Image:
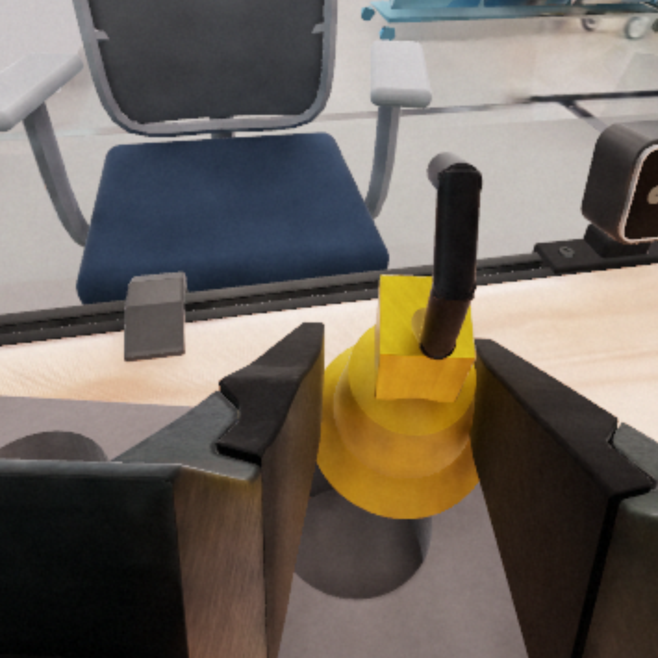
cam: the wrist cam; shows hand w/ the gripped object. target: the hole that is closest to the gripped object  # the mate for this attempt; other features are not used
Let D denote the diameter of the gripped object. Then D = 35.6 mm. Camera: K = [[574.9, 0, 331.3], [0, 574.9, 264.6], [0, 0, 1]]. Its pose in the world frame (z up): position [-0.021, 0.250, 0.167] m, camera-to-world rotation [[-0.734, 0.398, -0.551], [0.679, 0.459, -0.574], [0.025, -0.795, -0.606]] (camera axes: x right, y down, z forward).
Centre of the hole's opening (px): [353, 515]
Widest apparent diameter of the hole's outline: 159 px
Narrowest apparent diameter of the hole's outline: 149 px
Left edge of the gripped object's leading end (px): [308, 405]
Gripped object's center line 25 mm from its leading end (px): [412, 368]
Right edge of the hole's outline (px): [432, 529]
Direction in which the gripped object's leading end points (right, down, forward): [0.02, 0.54, 0.84]
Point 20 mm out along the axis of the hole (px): [357, 465]
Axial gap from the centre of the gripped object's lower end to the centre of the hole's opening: 38 mm
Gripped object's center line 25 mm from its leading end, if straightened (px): [414, 324]
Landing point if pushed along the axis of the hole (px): [384, 522]
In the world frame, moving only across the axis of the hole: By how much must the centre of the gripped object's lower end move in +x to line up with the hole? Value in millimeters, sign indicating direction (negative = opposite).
+4
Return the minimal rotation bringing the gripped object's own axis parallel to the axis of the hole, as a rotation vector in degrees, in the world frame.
[13, -15, 0]
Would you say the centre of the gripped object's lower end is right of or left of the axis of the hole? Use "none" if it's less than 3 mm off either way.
Right
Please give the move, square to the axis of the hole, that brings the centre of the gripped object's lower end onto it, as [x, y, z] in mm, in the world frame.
[4.2, -6.0, 0.0]
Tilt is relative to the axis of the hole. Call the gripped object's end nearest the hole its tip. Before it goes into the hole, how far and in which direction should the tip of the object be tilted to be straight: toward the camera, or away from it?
20° toward the camera
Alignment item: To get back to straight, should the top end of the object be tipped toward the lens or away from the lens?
The top end should be tipped 20° away from the lens.
